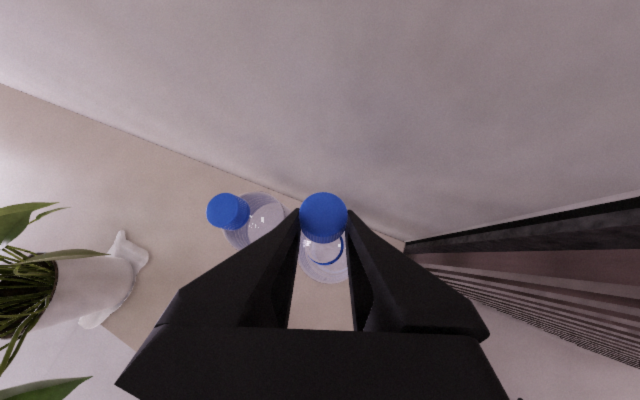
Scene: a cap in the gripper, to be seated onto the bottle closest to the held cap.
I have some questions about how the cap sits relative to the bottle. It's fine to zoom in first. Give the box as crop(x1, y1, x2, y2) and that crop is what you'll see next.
crop(260, 200, 380, 320)
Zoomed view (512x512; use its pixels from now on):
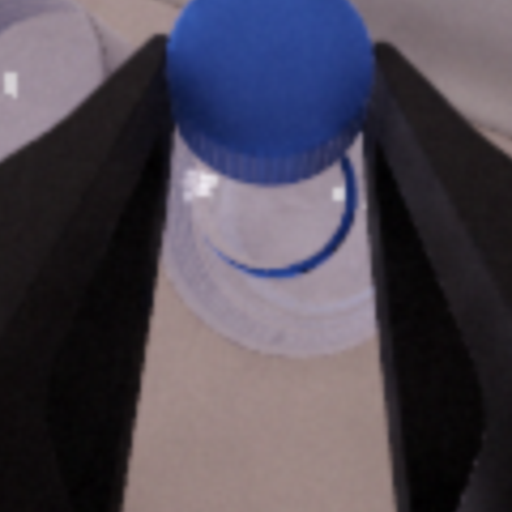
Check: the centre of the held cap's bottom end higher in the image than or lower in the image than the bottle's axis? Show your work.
Leading end at (268, 88), bottle at (266, 188)
Gap along the axis ≈ 18.6 mm
Pushed straight on, it lands at (281, 107)
Its miss has a component of 81.0 px up in the image
Scale that way ≈ 5.99 px/mm
Offset = 81.0 / 5.99 = 13.5 mm
So: higher
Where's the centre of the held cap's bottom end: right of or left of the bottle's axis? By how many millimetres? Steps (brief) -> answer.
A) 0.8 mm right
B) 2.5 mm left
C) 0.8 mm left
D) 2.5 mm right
Leading end at (268, 88), bottle at (266, 188)
Gap along the axis ≈ 18.6 mm
Pushed straight on, it lands at (281, 107)
Its miss has a component of 14.7 px right
Scale that way ≈ 5.88 px/mm
Offset = 14.7 / 5.88 = 2.5 mm
So: D
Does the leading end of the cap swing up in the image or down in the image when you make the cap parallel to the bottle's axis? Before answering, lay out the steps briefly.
Leading end at (268, 88)
10 mm back along its center line: (269, 61)
If it were straight, that would be at (260, 76)
The difference has a component of 14.7 px up in the image
At about 7.17 px/mm, that's 14.7 / 7.17 = 2.1 mm
Its tail end leans asin(2.1 / 10) = 12° that way, so its leading end points down in the image
So: up
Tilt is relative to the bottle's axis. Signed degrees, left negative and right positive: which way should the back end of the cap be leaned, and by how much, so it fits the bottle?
-7°
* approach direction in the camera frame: [0.13, 0.28, 0.95]
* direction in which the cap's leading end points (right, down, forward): [0.00, 0.47, 0.88]
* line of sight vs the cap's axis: 22°
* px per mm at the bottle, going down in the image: 6.2
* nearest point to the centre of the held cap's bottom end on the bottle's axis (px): (252, 181)
